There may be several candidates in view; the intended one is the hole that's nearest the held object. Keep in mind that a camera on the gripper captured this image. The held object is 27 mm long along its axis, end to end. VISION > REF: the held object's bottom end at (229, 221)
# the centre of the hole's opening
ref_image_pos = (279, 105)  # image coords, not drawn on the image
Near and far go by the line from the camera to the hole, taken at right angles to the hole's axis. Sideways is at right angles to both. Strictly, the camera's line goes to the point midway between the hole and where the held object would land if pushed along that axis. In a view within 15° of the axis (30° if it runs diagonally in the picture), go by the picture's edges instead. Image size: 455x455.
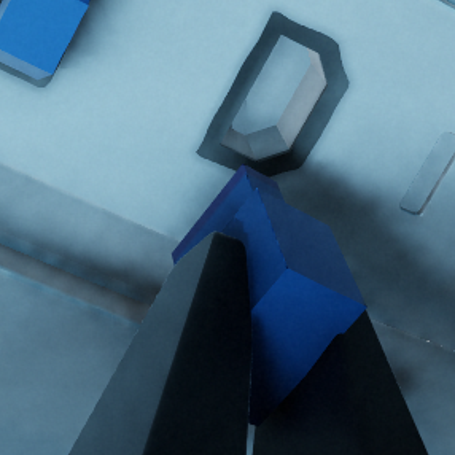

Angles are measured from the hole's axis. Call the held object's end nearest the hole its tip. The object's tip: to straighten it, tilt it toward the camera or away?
Away, by 9°.
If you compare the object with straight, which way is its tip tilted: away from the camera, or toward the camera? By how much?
Toward the camera, 9 degrees
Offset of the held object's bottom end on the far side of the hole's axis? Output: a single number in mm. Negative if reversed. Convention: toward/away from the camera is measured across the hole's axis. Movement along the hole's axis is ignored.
7
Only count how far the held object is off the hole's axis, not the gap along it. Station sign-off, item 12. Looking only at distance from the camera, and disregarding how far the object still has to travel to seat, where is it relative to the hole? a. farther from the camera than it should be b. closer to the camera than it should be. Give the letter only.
a
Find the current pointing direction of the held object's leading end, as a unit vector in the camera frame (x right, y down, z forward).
[-0.26, -0.43, 0.86]
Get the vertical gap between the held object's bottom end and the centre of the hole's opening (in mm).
14 mm
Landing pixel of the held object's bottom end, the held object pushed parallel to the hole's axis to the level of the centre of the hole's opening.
(215, 181)
